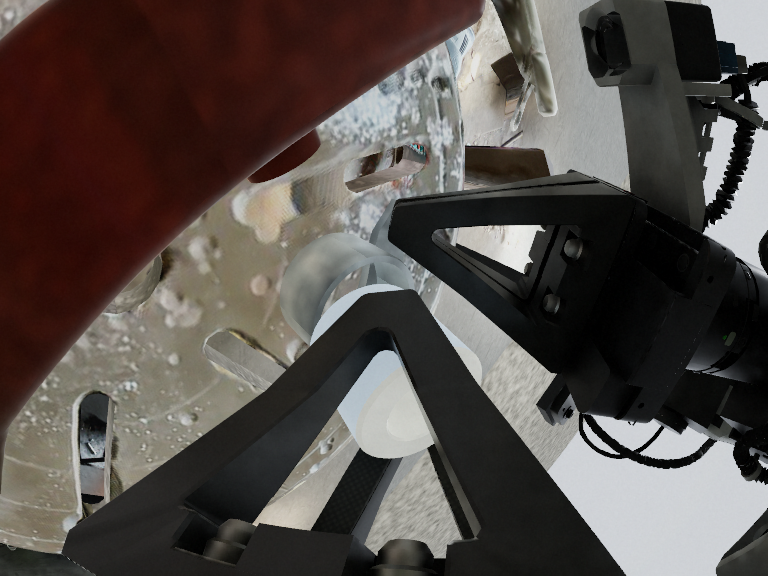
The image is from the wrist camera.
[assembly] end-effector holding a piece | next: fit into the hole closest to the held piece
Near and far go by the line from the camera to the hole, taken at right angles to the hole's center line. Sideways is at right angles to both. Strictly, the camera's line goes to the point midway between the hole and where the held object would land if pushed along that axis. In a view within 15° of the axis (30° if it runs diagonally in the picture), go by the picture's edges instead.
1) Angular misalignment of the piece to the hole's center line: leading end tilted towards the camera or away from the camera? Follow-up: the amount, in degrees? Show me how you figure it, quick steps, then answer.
If it were straight, the piece would be seen about 49° from end-on
It's seen about 44° from end-on
Its rear end leans 49 - 44 = 5° towards the camera, so its leading end points away from the camera
Answer: 5 degrees away
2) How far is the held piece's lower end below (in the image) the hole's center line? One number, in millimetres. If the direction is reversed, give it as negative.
5.4
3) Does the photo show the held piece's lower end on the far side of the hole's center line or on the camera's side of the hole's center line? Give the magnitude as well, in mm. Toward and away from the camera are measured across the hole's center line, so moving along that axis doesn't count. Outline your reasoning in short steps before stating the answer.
Leading end at [365, 335], hole at [367, 314]
Gap along the axis ≈ 9.6 mm
Pushed straight in, it lands at [346, 320]
Its miss has a component of 13.1 px towards the camera
Scale that way ≈ 2.25 px/mm
Offset = 13.1 / 2.25 = 5.8 mm
Answer: 5.8 mm to the camera's side
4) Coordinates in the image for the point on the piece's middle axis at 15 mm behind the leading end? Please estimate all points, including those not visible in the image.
[390, 366]
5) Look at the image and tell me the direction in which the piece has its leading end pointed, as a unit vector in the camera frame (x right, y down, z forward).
[-0.47, -0.46, 0.76]
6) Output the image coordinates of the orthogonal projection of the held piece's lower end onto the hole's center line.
[386, 328]
